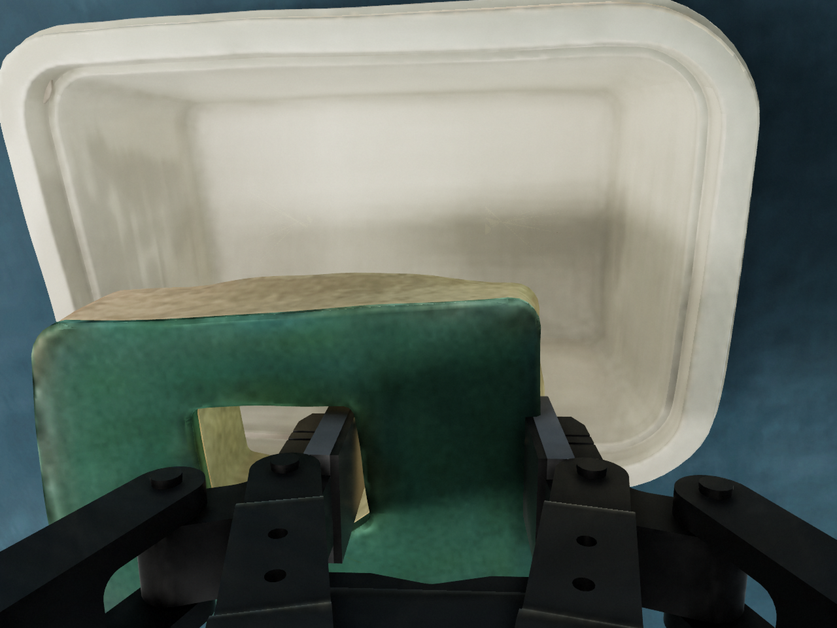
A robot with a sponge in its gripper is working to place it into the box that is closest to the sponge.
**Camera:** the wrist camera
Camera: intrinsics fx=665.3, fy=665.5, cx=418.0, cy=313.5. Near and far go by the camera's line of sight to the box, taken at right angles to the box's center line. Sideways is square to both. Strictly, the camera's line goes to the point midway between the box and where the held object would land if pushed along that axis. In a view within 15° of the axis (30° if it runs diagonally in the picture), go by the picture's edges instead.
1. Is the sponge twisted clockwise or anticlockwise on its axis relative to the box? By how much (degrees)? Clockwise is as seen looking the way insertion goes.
0.1° clockwise
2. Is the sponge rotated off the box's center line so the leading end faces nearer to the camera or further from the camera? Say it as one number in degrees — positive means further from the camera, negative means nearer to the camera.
12.2
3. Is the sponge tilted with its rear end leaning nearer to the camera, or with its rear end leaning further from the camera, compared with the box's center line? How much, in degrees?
12.2° nearer
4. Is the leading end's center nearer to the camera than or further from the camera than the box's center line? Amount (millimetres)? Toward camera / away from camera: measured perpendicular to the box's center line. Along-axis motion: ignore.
30 mm further
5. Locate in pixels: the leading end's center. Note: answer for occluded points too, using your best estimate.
(323, 414)
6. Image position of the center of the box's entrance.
(359, 280)
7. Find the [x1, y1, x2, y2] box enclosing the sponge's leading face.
[94, 271, 546, 548]
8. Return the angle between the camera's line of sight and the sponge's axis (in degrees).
23.6
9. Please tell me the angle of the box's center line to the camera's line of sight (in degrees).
24.4
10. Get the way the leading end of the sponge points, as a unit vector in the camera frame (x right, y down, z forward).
[0.05, -0.21, 0.98]
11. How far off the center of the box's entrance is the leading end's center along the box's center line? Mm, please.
17 mm
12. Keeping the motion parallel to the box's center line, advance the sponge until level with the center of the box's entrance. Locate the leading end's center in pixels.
(340, 382)
